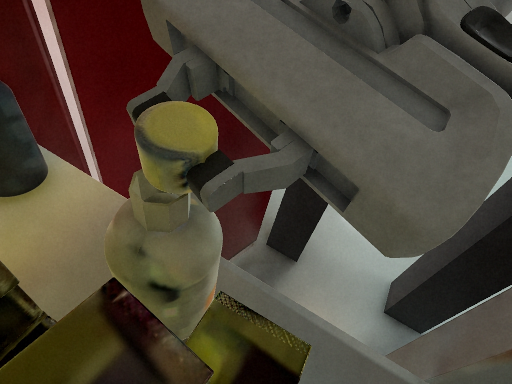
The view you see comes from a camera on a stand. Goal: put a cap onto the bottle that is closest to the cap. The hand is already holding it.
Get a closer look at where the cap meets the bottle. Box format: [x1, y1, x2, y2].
[80, 90, 270, 280]
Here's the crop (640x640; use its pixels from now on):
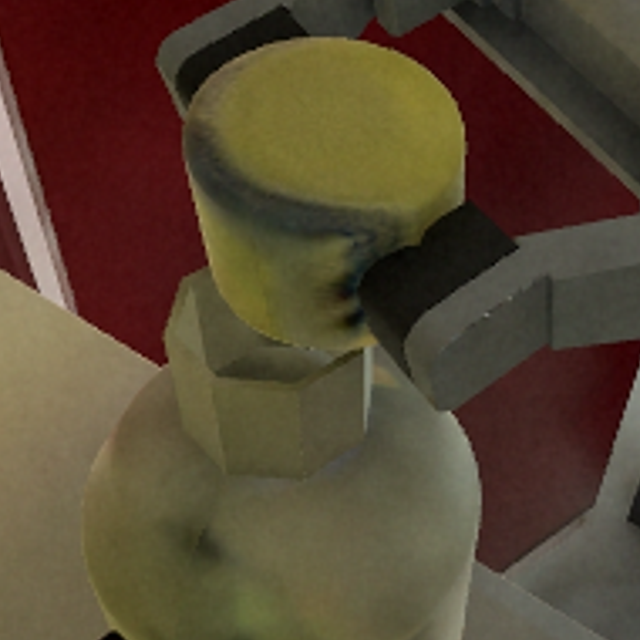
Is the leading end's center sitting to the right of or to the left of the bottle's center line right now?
Right
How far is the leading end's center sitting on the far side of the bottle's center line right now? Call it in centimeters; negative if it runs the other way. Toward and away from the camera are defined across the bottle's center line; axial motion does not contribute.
0.55
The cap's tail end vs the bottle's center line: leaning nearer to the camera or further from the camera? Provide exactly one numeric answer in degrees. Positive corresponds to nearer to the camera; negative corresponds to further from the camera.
7
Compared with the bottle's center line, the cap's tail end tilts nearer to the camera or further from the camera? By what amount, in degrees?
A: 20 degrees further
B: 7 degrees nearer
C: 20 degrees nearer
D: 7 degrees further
B
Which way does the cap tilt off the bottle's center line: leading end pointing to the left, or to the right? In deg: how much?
Right, 2 degrees
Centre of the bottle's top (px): (272, 314)
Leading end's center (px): (338, 254)
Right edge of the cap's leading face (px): (458, 246)
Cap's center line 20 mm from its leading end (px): (329, 153)
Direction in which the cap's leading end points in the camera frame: [-0.15, 0.55, 0.82]
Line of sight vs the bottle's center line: 43 degrees
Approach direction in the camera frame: [-0.16, 0.65, 0.74]
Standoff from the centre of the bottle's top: 0.59 cm
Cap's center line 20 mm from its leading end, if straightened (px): (335, 140)
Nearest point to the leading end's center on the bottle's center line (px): (269, 285)
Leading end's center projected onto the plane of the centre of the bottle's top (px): (339, 283)
